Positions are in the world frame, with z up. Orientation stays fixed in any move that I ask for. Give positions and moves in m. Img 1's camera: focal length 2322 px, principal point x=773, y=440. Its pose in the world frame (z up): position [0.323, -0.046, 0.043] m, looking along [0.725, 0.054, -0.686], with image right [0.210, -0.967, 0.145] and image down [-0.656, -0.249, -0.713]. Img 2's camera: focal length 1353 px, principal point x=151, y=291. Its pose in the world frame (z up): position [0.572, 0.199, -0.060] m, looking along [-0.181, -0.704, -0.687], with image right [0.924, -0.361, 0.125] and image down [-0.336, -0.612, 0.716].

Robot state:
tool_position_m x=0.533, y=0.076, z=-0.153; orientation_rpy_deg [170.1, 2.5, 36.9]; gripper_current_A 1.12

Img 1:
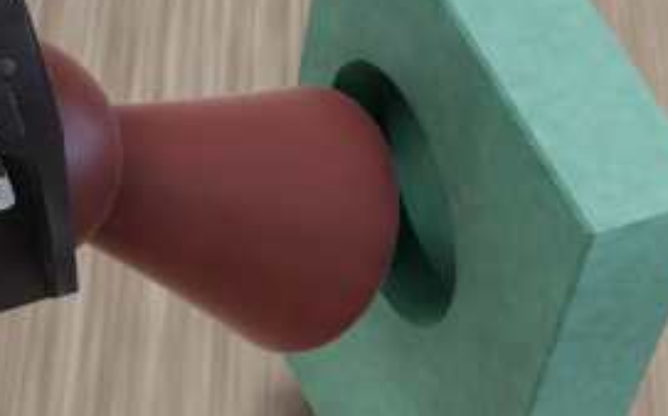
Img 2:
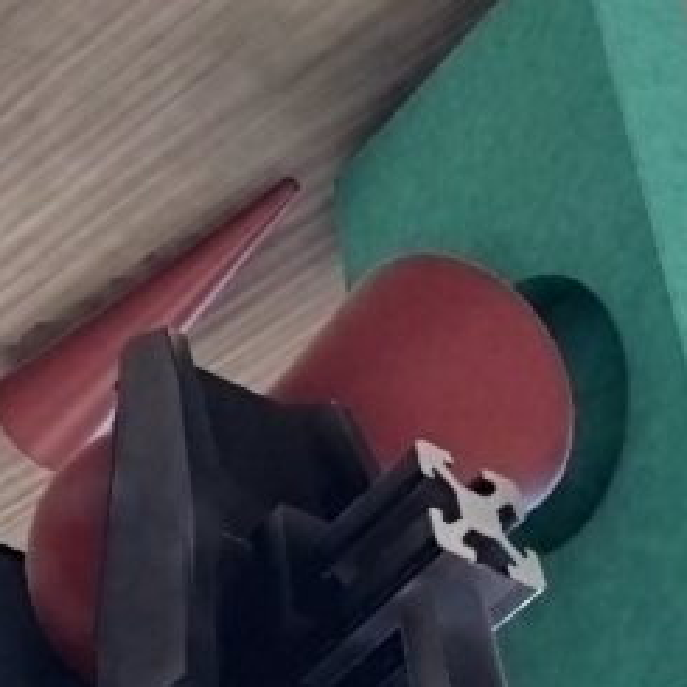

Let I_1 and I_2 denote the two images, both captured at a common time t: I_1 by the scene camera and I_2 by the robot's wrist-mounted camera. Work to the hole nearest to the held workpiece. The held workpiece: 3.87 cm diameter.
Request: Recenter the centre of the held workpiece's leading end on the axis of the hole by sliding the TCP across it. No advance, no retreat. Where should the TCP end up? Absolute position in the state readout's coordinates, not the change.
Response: x=0.532, y=0.075, z=-0.151

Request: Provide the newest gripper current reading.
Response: 1.12 A

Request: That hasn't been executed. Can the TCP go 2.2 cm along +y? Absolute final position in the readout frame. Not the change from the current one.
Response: x=0.533, y=0.098, z=-0.153
